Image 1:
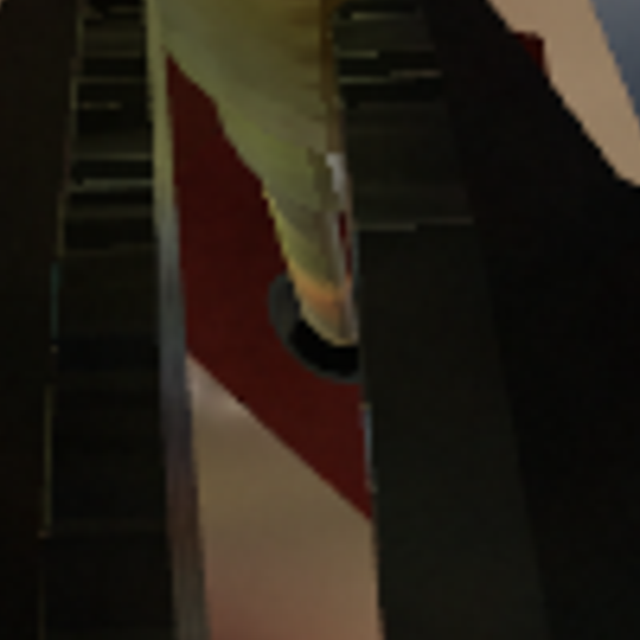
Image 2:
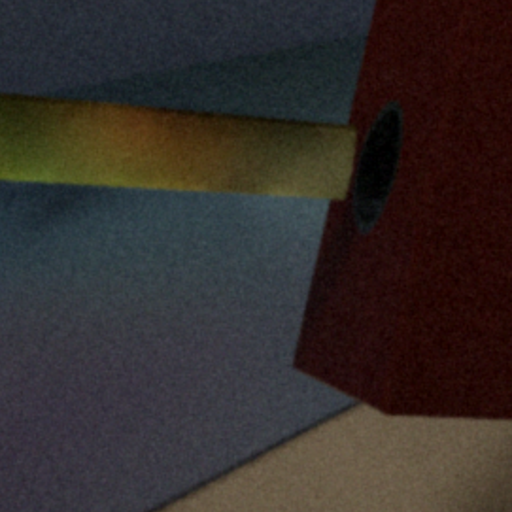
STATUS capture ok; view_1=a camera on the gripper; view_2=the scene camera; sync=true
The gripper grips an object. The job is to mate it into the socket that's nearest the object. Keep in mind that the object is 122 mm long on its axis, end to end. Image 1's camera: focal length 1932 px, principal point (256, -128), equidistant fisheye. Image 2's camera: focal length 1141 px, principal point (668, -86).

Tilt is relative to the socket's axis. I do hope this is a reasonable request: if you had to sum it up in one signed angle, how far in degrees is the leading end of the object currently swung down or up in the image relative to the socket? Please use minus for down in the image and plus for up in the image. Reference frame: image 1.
-6°
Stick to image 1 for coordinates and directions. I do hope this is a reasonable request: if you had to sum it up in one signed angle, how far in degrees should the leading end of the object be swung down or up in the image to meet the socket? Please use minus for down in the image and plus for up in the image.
+6°
